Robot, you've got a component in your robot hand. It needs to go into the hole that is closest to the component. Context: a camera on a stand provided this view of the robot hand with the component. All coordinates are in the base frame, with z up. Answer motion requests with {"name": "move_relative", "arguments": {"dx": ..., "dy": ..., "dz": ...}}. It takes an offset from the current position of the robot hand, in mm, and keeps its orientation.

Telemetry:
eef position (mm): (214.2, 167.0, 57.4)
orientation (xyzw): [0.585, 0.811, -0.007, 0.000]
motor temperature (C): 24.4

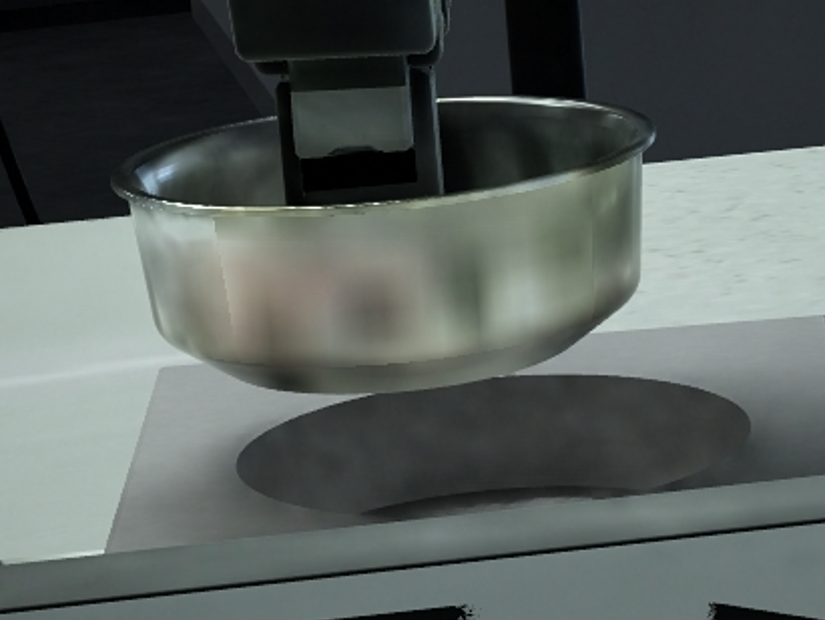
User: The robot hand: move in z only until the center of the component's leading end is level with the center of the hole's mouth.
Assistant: {"name": "move_relative", "arguments": {"dx": 0.0, "dy": 0.0, "dz": -13.6}}

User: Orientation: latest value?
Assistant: [0.585, 0.811, -0.007, 0.000]

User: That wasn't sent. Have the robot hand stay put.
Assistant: {"name": "move_relative", "arguments": {"dx": 0.0, "dy": 0.0, "dz": 0.0}}
